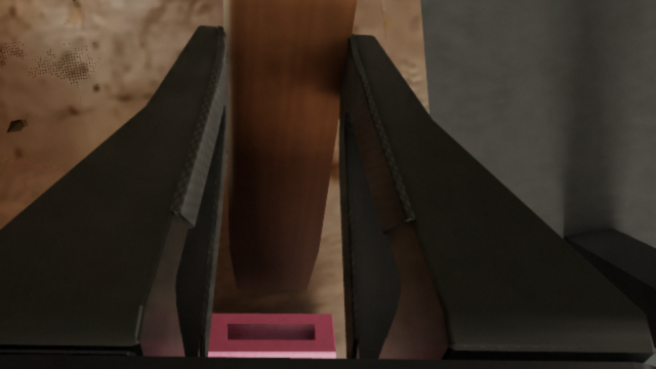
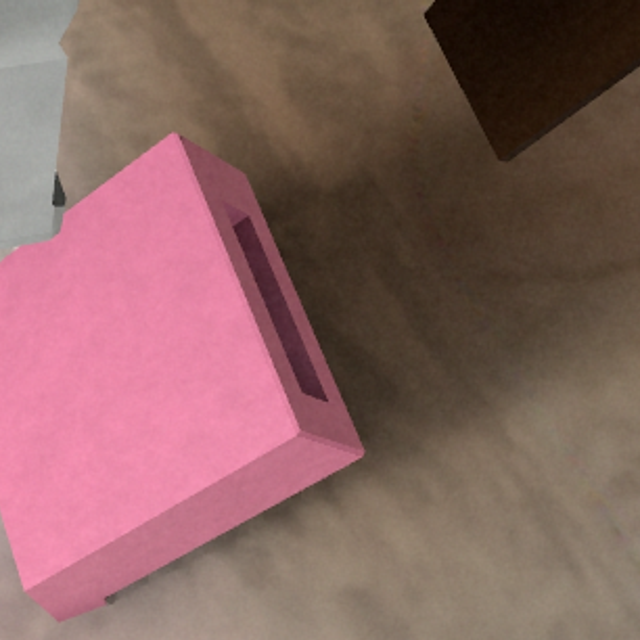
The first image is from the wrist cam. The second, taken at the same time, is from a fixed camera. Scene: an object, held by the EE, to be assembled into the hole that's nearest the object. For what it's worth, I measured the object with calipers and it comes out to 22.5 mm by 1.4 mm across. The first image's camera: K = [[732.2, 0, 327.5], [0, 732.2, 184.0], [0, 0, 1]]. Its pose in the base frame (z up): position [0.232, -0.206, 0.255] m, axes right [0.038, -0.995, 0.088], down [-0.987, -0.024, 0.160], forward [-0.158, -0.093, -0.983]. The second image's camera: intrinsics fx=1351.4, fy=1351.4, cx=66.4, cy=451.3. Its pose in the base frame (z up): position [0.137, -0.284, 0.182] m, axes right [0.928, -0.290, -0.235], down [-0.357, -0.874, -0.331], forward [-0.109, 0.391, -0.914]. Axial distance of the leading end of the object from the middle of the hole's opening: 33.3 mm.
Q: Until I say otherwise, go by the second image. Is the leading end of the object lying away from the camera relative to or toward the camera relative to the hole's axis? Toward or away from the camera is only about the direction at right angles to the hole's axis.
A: toward
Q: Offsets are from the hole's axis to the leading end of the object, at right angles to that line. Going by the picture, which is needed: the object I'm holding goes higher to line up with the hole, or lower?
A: lower
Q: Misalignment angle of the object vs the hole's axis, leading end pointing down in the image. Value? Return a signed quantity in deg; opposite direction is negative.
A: 8
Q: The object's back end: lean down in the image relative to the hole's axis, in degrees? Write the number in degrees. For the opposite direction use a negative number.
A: -8
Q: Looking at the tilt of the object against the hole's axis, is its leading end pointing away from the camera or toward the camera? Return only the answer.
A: away
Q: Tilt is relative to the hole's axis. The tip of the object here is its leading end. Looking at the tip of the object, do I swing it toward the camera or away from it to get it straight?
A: Toward
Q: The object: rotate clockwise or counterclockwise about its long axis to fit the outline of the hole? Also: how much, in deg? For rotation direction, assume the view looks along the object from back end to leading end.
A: 0°
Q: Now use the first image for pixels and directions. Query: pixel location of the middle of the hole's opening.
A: [271, 331]
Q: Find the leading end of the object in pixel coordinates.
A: [271, 287]
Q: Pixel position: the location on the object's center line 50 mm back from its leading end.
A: [279, 174]
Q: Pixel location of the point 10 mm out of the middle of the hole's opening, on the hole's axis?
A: [272, 308]
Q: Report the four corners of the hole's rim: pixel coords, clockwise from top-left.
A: [227, 323], [314, 324], [315, 339], [226, 339]
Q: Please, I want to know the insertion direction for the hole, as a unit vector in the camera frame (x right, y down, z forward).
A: [-0.07, 0.82, 0.56]
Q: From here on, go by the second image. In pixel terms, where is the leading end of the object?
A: [464, 86]
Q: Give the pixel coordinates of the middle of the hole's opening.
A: [274, 299]
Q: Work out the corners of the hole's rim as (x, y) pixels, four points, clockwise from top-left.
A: [221, 199], [249, 215], [329, 403], [302, 392]
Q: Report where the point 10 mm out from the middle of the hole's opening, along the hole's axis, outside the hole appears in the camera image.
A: [343, 255]
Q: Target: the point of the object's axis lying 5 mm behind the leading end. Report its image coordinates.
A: [501, 52]
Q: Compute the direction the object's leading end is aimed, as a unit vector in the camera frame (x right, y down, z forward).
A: [-0.52, 0.48, 0.71]
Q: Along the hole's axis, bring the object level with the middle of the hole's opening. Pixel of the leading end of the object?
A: [204, 262]
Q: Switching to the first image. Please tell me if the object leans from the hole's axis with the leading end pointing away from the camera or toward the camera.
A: away
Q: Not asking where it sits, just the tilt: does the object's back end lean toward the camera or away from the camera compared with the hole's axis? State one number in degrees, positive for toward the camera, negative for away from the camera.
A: 18
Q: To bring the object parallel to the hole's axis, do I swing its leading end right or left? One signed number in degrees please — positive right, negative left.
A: 1
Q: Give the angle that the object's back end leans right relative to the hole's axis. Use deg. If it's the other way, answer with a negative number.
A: 1
